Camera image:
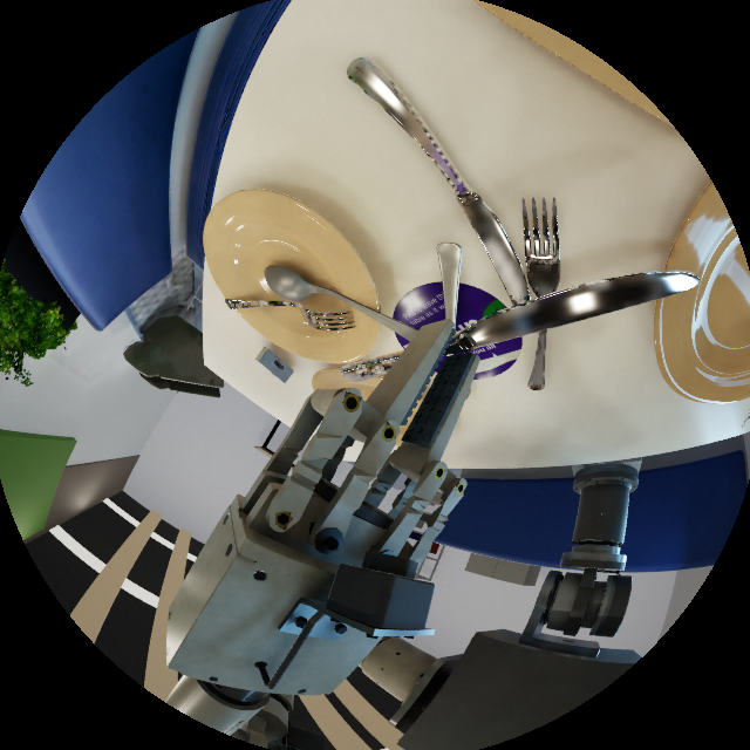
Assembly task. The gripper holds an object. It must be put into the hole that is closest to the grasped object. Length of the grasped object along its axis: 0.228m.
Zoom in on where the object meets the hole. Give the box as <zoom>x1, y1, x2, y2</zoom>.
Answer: <zoom>250, 320, 420, 490</zoom>
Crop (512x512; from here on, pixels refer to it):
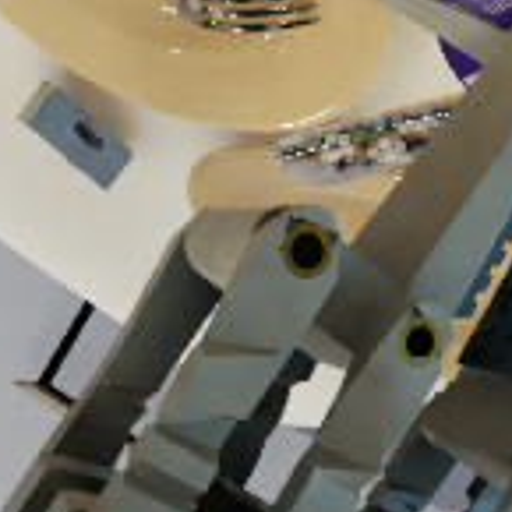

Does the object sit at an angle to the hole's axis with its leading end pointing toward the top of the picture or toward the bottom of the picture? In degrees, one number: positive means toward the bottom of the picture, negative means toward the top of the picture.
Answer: +15.9

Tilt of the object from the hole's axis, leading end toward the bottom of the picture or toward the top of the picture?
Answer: Down

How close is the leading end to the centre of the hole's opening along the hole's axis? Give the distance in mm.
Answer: Unclear from nearly end-on: about 215 to 260 mm. A side view would help.
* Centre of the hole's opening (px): (89,136)
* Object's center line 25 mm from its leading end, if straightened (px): (338,181)
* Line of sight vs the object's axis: 33.5°
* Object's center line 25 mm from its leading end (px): (344,152)

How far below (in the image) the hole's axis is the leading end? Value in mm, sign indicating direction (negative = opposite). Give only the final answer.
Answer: -12

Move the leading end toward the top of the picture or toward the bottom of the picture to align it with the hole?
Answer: Down
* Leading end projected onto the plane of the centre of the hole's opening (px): (87,114)
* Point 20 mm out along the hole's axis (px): (98,140)
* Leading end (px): (289,169)

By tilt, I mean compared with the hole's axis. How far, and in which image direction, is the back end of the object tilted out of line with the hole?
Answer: 5.7° to the right
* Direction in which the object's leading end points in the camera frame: [-0.61, 0.16, 0.77]
